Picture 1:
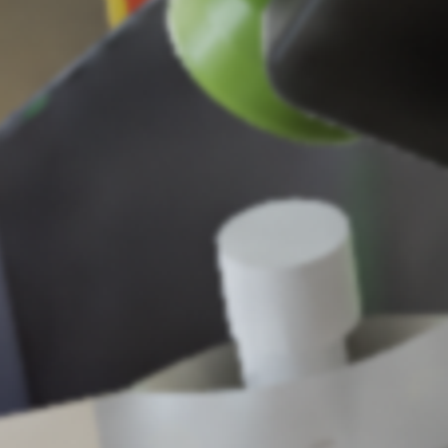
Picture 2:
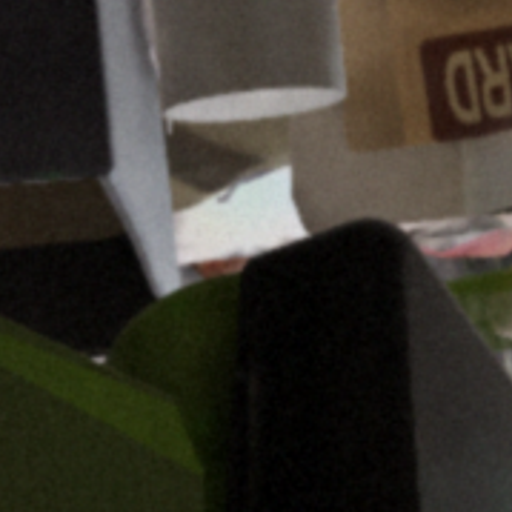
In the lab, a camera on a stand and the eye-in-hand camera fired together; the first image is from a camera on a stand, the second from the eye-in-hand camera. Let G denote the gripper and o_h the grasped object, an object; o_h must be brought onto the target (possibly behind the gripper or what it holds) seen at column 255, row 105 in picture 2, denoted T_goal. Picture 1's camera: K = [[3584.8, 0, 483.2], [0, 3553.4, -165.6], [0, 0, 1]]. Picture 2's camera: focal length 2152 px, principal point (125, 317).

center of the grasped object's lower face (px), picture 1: (268, 76)
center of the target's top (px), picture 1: (282, 233)
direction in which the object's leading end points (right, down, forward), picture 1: [-0.47, 0.75, 0.47]
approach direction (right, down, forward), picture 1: [0.10, 0.91, 0.40]
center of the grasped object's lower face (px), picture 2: (272, 348)
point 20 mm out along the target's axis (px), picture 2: (290, 479)
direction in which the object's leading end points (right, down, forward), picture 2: [0.02, -0.80, 0.61]
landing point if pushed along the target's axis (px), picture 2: (249, 105)
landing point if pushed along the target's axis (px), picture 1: (290, 231)

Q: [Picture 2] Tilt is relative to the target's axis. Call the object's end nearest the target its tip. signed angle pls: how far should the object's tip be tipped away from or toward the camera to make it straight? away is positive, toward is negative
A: -34°

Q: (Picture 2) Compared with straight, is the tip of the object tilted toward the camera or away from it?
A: The tip is tilted 34° away from the camera.

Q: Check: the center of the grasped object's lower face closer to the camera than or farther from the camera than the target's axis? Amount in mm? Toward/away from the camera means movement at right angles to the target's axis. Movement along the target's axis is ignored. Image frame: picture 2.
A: closer, 0.5 mm

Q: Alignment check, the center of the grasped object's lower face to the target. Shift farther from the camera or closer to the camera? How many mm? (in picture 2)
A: farther, 0.5 mm

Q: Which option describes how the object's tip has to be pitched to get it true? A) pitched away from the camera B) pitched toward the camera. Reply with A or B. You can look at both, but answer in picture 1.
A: B

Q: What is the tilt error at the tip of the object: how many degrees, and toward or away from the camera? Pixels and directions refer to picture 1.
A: 13° away from the camera

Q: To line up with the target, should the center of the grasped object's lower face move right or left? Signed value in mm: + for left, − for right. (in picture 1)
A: 0.6

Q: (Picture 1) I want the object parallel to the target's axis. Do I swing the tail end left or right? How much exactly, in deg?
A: left, 32°

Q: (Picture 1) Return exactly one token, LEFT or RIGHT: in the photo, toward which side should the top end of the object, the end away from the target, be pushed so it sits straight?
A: LEFT
